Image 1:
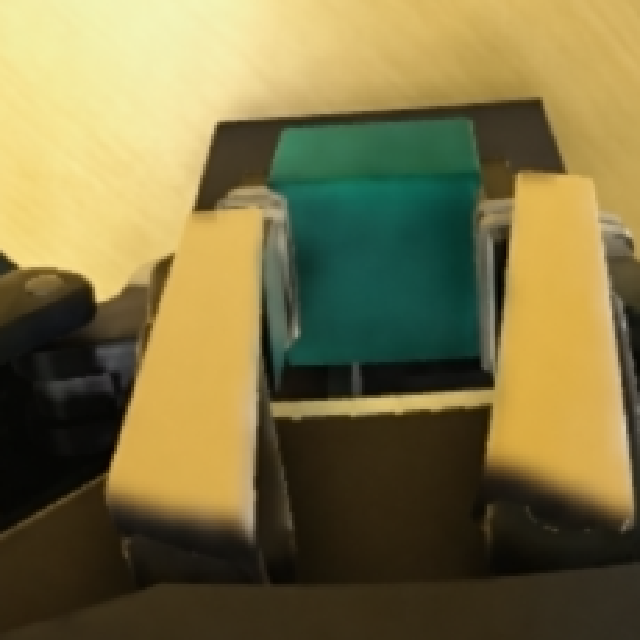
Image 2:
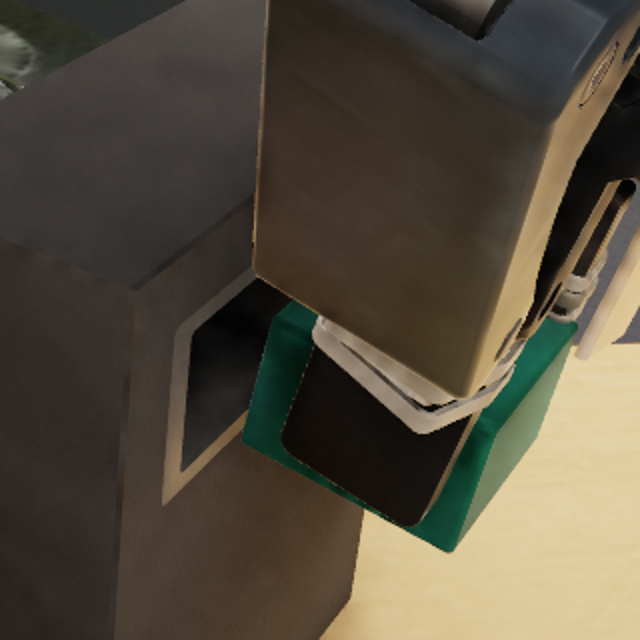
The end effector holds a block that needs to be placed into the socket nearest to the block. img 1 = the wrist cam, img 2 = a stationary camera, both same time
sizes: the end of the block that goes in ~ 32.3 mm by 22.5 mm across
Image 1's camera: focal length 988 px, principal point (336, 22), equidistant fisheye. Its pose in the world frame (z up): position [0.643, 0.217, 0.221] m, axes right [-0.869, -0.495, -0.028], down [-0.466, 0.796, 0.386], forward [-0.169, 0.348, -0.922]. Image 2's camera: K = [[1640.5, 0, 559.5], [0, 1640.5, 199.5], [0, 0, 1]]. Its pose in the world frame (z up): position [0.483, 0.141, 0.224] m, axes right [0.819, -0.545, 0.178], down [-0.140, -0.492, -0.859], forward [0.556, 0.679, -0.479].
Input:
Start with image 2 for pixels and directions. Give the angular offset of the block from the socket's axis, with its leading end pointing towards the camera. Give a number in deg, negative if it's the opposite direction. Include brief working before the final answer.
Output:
Leading end at (311, 328)
30 mm back along its center line: (495, 422)
If it were straight, that would be at (500, 402)
The difference has a component of 3.5 px farther from the camera
At about 1.64 px/mm, that's 3.5 / 1.64 = 2.1 mm
Its rear end leans asin(2.1 / 30) = 4° that way, so its leading end points closer to the camera
So: +4

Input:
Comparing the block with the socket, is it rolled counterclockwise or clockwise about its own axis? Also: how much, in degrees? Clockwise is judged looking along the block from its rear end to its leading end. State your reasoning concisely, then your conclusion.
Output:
Across its leading end, its midline runs from (294, 388) to (328, 266)
Matched to the socket, that would run from (295, 387) to (327, 267)
So it's rolled about 2° clockwise
So: clockwise, 2 deg

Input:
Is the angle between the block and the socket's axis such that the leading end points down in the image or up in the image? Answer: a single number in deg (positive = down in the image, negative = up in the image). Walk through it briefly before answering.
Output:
Leading end at (311, 328)
30 mm back along its center line: (495, 422)
If it were straight, that would be at (500, 402)
The difference has a component of 20.1 px down in the image
At about 7.21 px/mm, that's 20.1 / 7.21 = 2.8 mm
Its rear end leans asin(2.8 / 30) = 5° that way, so its leading end points up in the image
So: -5

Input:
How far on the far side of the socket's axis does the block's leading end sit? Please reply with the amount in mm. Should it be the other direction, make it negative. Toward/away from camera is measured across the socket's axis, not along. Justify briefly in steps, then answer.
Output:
Image 2: leading end at (311, 328), socket at (251, 345)
Image 1: leading end at (387, 326), socket at (447, 343)
Let g be the gap along the axis, d the offset away from image 2's camera, and s the offset downward in image 2
s ≈ -5.3 mm
In image 2 it looks 6.9 mm out along the axis: 0.93 g + 0.37 d = 6.9
In image 1 it looks -10.2 mm across the axis (right is positive): -0.81 d + 0.58 s = -10.2
Solving: g = 3.9 mm, d = 8.8 mm
So: +8.8

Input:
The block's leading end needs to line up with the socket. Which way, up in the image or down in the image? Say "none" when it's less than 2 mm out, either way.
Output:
down

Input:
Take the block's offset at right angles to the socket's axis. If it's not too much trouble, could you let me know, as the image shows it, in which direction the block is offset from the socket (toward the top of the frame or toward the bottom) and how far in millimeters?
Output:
Toward the top of the frame, 5.3 mm
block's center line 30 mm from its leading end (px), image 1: (375, 170)
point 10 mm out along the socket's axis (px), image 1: (445, 299)
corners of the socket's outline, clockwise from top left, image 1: (353, 308), (532, 295), (551, 380), (351, 395)
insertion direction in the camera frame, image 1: [0.09, 0.92, 0.38]
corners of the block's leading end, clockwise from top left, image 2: (271, 316), (380, 221), (345, 339), (237, 443)
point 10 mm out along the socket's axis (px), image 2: (314, 371)
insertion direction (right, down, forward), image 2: [-0.92, -0.32, 0.24]
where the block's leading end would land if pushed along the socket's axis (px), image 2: (287, 319)
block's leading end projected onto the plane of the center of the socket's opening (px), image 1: (388, 343)

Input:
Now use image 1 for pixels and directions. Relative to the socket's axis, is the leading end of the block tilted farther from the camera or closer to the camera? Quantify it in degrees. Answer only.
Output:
closer, 7 deg
